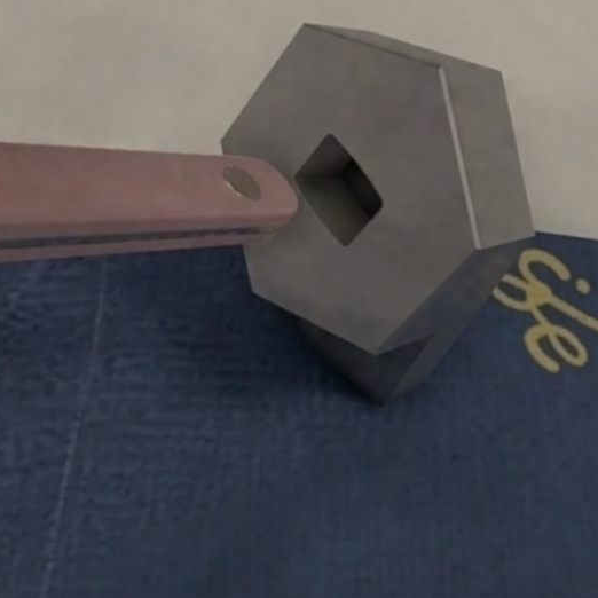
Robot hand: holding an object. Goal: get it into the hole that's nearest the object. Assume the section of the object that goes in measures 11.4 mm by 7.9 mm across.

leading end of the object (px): (276,199)
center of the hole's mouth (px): (337,190)
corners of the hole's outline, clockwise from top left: (331,128), (387,201), (343,251), (290,179)
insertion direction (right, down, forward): [0.52, -0.14, 0.84]
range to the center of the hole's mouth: 15.3 cm
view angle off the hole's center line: 39°
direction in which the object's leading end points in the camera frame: [0.45, -0.07, 0.89]
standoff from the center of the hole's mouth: 14.1 mm
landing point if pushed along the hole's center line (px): (334,192)
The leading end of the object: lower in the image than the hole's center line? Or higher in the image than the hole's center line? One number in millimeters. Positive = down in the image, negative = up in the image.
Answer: 0.3
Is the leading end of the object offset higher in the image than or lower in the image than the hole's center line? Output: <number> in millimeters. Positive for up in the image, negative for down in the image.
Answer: -0.3
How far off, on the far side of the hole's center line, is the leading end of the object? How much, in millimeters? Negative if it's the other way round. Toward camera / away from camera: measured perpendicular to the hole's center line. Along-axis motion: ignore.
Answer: 0.7
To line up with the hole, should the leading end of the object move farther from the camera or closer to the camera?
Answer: closer
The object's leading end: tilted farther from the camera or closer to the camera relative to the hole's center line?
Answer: farther
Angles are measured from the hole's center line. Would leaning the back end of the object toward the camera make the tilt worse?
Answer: Yes
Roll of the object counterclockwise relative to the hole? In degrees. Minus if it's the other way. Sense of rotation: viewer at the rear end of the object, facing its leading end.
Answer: -2
